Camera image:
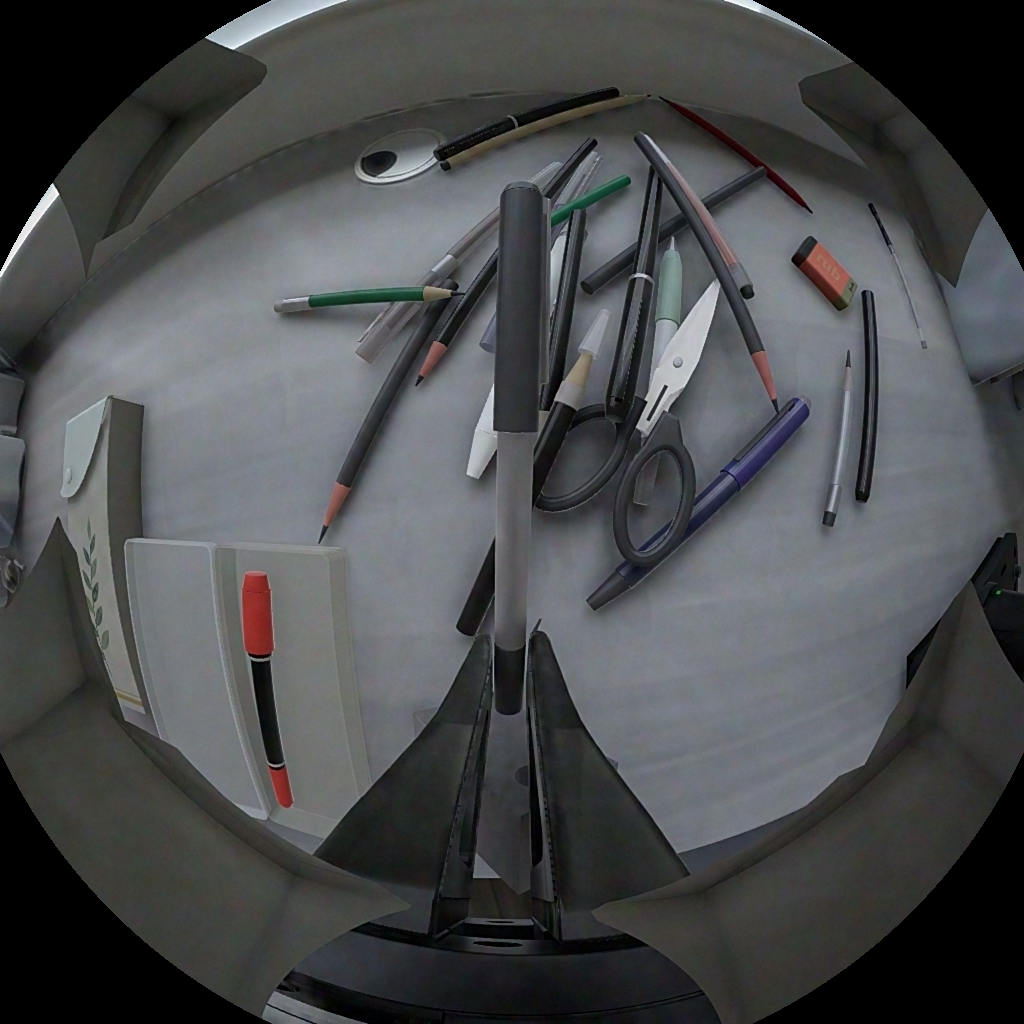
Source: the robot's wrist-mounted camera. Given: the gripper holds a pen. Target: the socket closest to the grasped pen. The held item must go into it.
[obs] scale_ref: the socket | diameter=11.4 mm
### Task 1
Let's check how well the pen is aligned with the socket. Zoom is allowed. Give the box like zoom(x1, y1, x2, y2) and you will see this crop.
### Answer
zoom(360, 600, 630, 870)
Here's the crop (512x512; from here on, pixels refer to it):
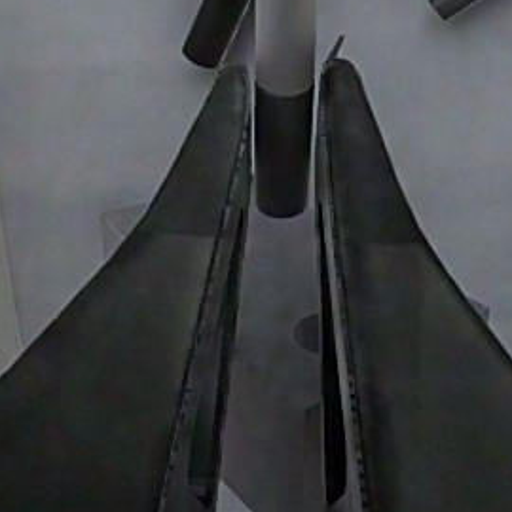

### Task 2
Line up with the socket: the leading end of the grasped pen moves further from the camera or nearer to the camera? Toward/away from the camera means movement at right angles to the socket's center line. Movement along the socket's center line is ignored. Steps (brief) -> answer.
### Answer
Leading end at [281, 201], socket at [329, 332]
Gap along the axis ≈ 20.7 mm
Pushed straight in, it lands at [281, 304]
Its miss has a component of 28.3 px further from the camera
Scale that way ≈ 3.55 px/mm
Offset = 28.3 / 3.55 = 8.0 mm
=> Nearer

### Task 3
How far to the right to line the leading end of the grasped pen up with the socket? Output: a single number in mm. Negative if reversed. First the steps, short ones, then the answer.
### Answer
Leading end at [281, 201], socket at [329, 332]
Gap along the axis ≈ 20.7 mm
Pushed straight in, it lands at [281, 304]
Its miss has a component of 48.6 px to the left
Scale that way ≈ 6.21 px/mm
Offset = 48.6 / 6.21 = 7.8 mm
=> 7.8

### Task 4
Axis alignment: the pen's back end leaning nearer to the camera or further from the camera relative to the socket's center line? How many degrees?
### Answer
Nearer, 14°

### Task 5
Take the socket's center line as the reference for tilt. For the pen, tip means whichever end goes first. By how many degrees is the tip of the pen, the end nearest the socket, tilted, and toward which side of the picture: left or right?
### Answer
2° to the left

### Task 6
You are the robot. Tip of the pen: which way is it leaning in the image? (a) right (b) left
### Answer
b
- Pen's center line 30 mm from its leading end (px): [285, 40]
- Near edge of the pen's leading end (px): [280, 220]
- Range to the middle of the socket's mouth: 12.5 cm
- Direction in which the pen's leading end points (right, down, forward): [-0.02, 0.97, 0.25]
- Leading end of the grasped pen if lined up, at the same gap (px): [333, 227]
